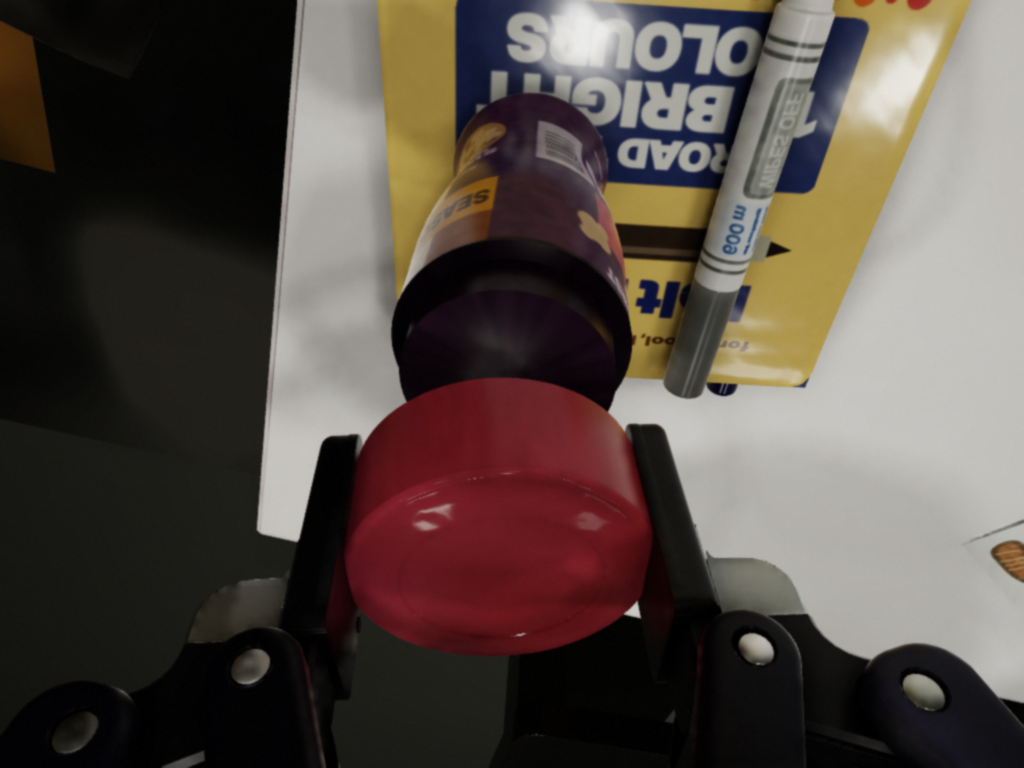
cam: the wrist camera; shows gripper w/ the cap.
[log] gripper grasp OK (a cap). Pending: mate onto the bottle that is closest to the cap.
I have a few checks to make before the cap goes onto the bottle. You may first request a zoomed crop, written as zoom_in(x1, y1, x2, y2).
zoom_in(220, 190, 770, 740)
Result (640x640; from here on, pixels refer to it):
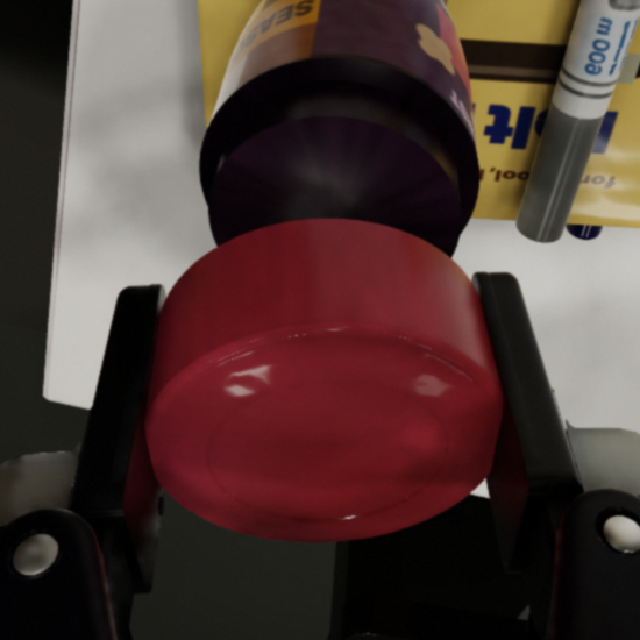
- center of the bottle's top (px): (333,224)
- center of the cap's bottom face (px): (322,340)
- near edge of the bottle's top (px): (345,115)
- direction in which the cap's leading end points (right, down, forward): [-0.06, -0.65, 0.76]
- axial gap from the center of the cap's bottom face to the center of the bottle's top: 19 mm
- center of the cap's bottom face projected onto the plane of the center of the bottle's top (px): (331,257)
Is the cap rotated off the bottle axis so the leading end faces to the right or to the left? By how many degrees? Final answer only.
left, 7 deg
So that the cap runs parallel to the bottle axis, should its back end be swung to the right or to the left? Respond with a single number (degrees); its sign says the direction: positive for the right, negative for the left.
-7
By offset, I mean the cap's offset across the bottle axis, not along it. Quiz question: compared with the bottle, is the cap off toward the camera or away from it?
Away from it
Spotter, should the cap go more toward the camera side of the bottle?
Yes
